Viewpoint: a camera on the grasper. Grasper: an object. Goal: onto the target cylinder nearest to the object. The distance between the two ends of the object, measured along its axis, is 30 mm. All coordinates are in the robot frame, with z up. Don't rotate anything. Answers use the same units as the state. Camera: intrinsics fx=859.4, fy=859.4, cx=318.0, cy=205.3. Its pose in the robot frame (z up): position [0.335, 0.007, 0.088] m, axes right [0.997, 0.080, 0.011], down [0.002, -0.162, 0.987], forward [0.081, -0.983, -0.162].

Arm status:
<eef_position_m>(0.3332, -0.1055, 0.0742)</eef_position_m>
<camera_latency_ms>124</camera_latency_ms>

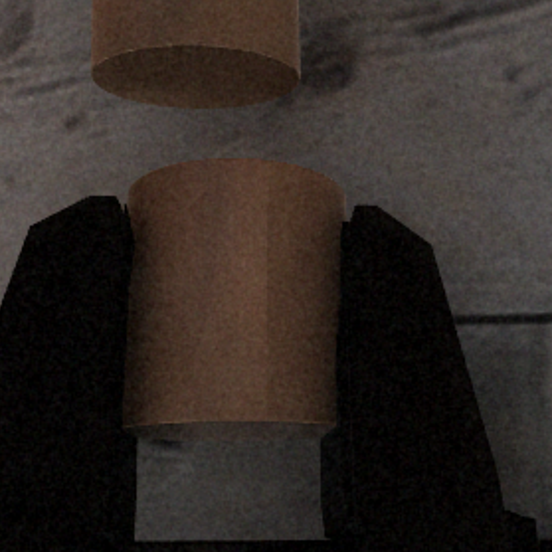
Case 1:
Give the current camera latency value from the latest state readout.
124 ms
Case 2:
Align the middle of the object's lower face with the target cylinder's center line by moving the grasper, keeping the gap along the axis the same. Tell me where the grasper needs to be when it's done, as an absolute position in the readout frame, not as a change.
(0.3274, -0.1076, 0.0742)
